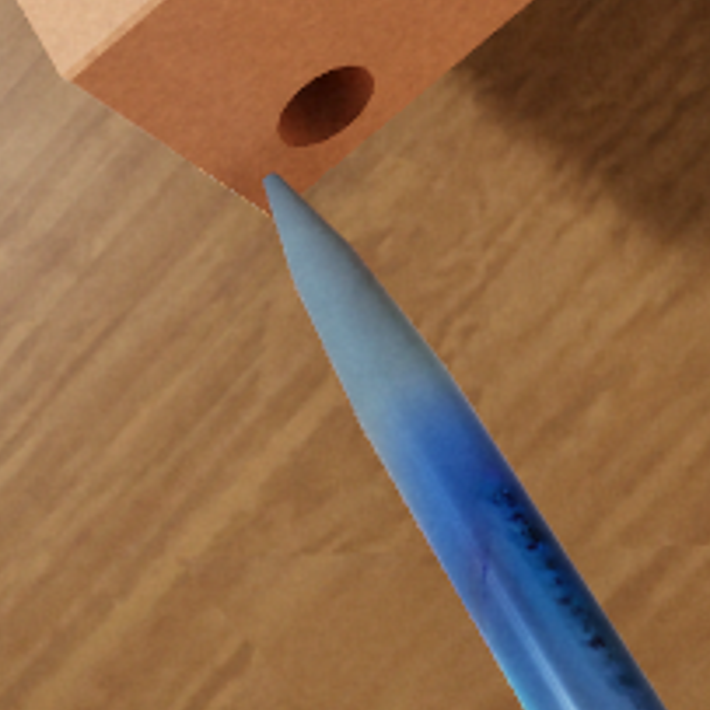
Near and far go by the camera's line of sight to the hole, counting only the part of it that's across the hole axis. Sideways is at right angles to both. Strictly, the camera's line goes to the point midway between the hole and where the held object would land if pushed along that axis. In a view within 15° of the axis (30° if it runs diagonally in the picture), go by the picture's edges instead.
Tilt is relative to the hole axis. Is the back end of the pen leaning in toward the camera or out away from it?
toward
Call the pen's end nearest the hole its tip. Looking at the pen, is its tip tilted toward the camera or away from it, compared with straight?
away
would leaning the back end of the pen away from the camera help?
yes
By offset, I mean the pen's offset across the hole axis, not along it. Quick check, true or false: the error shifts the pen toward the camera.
False
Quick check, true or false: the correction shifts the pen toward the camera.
True
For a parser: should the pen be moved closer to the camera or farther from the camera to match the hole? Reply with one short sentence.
It should be moved closer to the camera.
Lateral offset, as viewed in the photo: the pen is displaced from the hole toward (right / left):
Left
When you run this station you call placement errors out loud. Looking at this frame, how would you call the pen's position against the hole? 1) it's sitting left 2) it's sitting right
1
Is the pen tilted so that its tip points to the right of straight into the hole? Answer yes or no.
yes
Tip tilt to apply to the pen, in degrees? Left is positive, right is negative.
+1.7°
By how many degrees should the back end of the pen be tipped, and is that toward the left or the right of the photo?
1.7°, toward the right.
